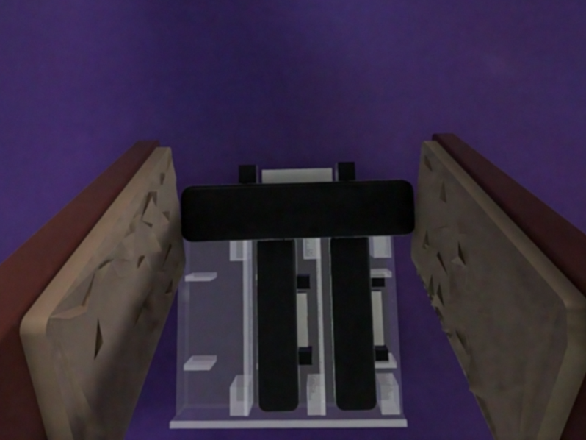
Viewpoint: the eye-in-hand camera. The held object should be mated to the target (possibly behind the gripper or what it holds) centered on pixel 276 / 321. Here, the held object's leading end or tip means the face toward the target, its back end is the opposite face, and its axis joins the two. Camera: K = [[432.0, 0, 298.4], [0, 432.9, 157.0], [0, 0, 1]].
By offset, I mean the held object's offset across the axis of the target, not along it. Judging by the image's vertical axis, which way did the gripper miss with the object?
Up

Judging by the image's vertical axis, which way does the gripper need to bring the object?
Down

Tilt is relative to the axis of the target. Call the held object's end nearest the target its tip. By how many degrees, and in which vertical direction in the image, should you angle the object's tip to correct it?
2° down

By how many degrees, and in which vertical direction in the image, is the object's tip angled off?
2° up

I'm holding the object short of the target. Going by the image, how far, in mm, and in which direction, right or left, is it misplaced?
6.0 mm, right

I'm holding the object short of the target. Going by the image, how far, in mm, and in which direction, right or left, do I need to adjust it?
6.0 mm, left

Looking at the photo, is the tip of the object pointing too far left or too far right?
It's pointing too far left.
